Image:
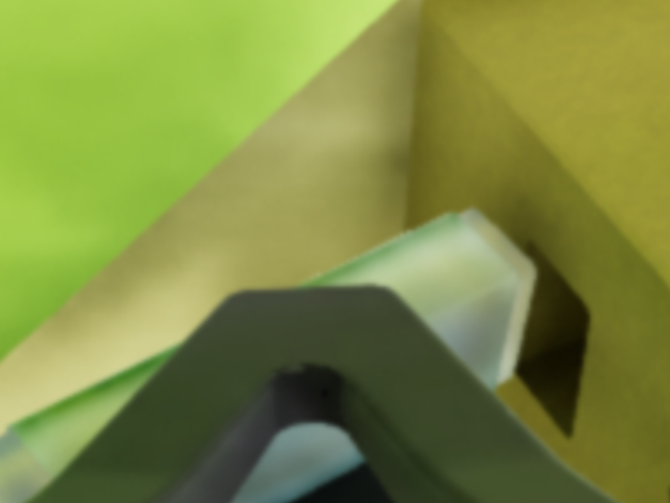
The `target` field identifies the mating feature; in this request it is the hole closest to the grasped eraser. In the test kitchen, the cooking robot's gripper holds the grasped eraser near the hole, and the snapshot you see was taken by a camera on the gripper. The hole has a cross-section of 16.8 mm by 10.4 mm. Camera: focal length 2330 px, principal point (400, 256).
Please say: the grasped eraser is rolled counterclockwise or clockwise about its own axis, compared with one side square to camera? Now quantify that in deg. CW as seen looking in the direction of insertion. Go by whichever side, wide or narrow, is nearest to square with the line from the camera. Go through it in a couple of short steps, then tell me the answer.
Across its leading end, its midline runs from (466, 259) to (530, 322)
Square to the camera, that would run from (475, 245) to (521, 335)
So it's rolled about 33° counterclockwise
Answer: Counterclockwise, 33°
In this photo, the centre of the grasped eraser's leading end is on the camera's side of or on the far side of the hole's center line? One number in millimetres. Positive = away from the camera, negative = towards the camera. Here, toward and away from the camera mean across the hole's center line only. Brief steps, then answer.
Leading end at (498, 290), hole at (549, 341)
Gap along the axis ≈ 2.1 mm
Pushed straight in, it lands at (518, 283)
Its miss has a component of 10.1 px away from the camera
Scale that way ≈ 4.77 px/mm
Offset = 10.1 / 4.77 = 2.1 mm
Answer: 2.1
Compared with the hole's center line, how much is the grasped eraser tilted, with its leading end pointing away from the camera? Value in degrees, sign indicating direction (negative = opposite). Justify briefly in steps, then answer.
If it were straight, the grasped eraser would be seen about 66° from end-on
It's seen about 59° from end-on
Its back end leans 66 - 59 = 7° towards the camera, so its leading end points away from the camera
Answer: 7
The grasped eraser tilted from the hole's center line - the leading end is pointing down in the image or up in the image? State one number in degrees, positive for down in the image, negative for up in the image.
-6
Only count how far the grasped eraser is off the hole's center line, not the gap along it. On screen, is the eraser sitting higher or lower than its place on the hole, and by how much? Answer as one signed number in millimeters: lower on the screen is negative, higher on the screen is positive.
+5.8 mm
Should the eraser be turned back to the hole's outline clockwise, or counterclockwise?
counterclockwise
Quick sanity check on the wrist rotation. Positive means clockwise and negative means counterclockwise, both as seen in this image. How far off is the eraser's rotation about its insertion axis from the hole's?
4°
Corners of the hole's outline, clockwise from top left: (528, 235), (591, 311), (571, 443), (511, 368)
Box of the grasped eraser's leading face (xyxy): [455, 200, 543, 378]
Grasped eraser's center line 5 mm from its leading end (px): (454, 312)
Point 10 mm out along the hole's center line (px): (452, 377)
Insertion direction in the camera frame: [0.87, -0.30, 0.38]
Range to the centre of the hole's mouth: 20.7 cm
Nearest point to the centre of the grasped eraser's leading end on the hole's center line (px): (529, 348)
